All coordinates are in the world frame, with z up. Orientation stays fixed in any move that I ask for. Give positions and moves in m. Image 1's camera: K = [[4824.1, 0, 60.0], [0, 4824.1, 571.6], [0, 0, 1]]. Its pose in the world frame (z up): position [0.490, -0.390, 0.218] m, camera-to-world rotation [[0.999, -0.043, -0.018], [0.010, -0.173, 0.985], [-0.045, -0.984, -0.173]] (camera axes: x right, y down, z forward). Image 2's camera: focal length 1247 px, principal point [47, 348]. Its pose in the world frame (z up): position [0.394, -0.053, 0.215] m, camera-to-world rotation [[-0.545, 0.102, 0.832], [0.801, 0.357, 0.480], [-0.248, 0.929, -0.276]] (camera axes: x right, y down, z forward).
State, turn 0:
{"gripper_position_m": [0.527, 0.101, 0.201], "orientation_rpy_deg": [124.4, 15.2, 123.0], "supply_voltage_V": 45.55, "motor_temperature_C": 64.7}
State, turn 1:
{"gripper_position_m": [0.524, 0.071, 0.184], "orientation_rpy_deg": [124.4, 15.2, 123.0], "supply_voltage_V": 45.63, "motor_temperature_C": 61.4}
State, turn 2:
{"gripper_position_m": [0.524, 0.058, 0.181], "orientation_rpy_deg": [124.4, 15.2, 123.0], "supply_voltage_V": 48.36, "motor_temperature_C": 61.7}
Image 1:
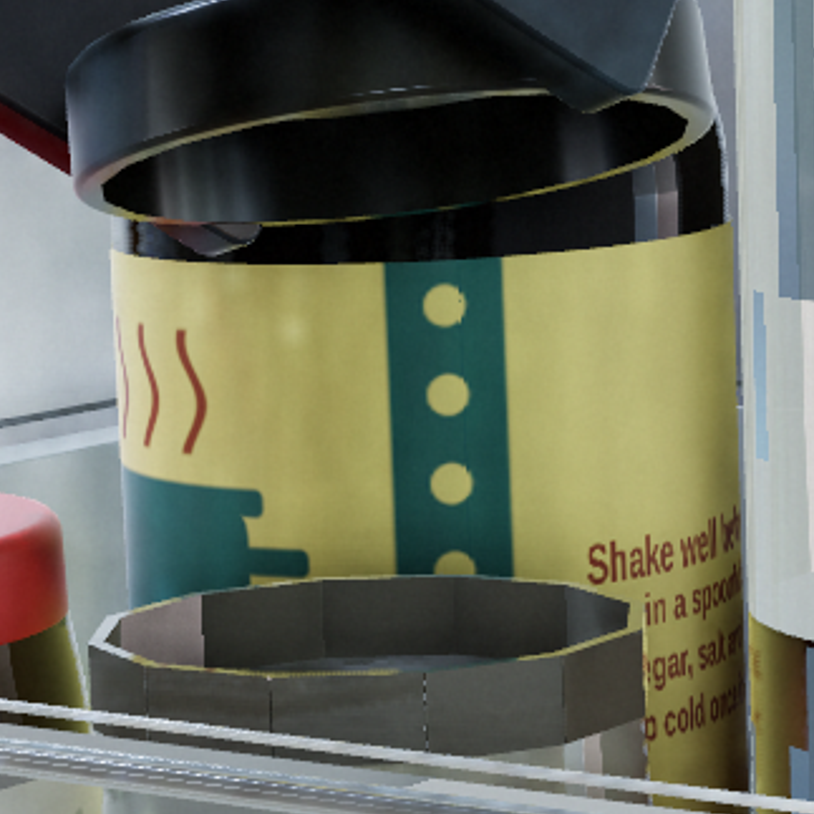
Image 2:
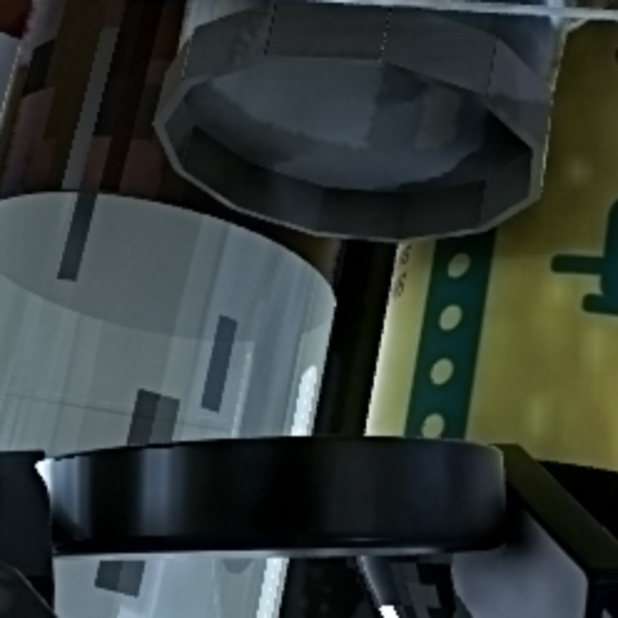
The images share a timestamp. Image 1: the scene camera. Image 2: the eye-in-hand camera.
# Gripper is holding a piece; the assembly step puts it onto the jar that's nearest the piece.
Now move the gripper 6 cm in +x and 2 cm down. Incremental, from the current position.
[0.060, 0.000, -0.020]
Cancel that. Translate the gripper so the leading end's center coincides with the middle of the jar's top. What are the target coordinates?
[0.520, 0.058, 0.138]
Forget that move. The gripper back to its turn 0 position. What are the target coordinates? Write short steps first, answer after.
Now at [0.524, 0.058, 0.181]
Move by [0.003, 0.043, 0.020]
x: 0.524 + 0.003 = 0.527
y: 0.058 + 0.043 = 0.101
z: 0.181 + 0.020 = 0.201
So: [0.527, 0.101, 0.201]
